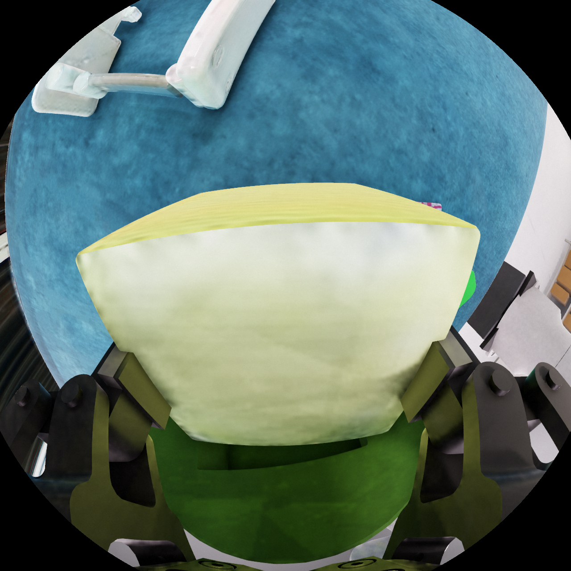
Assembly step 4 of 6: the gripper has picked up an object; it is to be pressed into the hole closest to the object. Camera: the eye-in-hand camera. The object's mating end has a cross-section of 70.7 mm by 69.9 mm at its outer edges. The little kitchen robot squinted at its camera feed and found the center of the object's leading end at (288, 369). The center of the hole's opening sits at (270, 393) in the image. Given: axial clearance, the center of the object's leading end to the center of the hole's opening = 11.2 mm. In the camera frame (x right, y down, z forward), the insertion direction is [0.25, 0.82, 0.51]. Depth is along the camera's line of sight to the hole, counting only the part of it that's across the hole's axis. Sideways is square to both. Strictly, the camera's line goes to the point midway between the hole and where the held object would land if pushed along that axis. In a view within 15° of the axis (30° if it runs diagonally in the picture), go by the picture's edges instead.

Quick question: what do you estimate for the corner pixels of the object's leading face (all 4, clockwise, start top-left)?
(224, 322), (348, 315), (389, 432), (193, 441)

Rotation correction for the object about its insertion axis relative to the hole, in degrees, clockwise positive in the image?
-5.1

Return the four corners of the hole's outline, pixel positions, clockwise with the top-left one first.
(211, 354), (326, 325), (370, 444), (196, 469)

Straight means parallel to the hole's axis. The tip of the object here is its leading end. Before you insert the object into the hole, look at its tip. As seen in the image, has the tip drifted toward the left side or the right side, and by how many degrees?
The left side, 11.1 degrees

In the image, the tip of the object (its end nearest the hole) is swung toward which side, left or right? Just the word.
left

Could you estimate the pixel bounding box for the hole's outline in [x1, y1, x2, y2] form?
[196, 325, 370, 469]

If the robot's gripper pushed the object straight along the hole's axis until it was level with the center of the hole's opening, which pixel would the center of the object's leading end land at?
(294, 383)

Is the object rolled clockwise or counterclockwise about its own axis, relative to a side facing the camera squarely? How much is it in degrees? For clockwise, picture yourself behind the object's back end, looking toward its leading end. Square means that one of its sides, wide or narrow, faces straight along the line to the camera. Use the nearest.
1.9° clockwise

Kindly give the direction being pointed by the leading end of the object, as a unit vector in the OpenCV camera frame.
[0.06, 0.86, 0.50]

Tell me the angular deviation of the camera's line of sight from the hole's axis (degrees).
34.9
